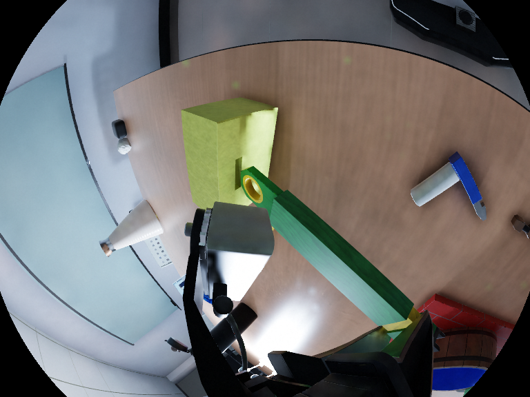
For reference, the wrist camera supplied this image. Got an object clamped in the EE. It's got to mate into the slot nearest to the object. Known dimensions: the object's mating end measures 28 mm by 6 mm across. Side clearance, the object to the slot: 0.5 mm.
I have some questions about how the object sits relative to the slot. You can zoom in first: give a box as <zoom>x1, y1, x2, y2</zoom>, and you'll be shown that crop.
<zoom>160, 100, 360, 300</zoom>
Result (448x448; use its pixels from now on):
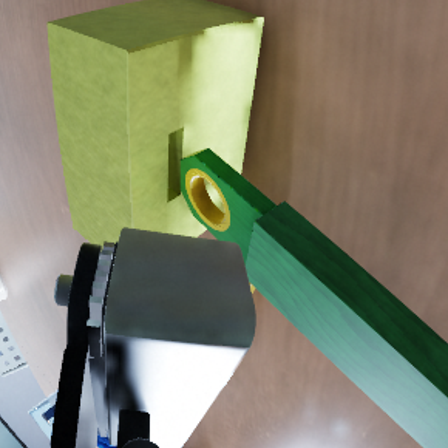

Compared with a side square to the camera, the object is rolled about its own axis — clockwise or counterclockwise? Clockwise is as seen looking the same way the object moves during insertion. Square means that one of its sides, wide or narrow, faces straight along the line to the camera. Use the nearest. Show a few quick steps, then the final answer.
Across its leading end, its midline runs from (179, 175) to (194, 167)
Square to the camera, that would run from (180, 178) to (193, 164)
So it's rolled about 32° clockwise
Final answer: clockwise

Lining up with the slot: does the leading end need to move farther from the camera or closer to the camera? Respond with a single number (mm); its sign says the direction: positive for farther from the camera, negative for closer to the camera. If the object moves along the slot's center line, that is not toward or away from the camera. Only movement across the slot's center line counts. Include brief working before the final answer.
Leading end at (186, 171), slot at (175, 166)
Gap along the axis ≈ 7.2 mm
Pushed straight in, it lands at (171, 162)
Its miss has a component of 5.0 px closer to the camera
Scale that way ≈ 1.66 px/mm
Offset = 5.0 / 1.66 = 3.0 mm
Final answer: +3.0

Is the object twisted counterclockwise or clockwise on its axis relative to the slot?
counterclockwise

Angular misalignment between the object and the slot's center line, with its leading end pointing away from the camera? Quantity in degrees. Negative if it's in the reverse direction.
+1

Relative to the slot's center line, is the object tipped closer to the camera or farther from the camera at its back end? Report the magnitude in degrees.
closer, 1°

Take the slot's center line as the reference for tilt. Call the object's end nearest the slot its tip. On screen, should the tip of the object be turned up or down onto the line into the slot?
down
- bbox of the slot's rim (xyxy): [167, 126, 183, 203]
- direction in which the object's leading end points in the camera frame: [-0.67, -0.62, 0.42]
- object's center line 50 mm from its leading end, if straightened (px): (315, 247)
